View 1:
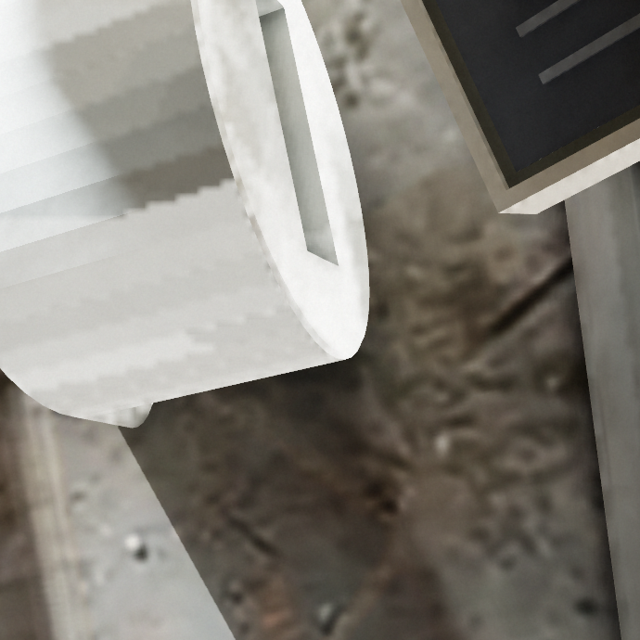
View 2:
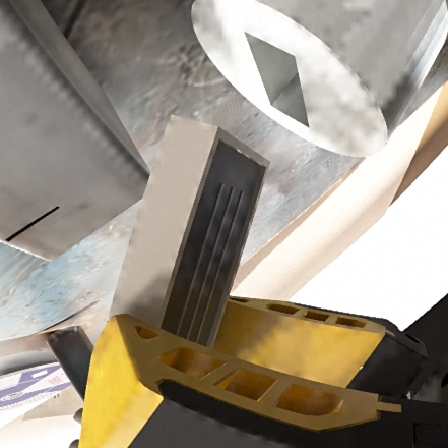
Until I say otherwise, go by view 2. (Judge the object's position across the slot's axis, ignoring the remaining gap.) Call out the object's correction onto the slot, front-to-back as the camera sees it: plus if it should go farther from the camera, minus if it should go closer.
+1 mm
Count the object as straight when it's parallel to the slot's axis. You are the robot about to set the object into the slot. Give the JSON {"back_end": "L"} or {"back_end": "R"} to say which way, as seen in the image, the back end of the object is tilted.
{"back_end": "R"}
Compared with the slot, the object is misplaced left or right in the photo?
Left
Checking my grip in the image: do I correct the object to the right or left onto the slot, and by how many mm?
Right, 2 mm
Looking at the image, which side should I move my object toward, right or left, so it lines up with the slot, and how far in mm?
Right, 2 mm
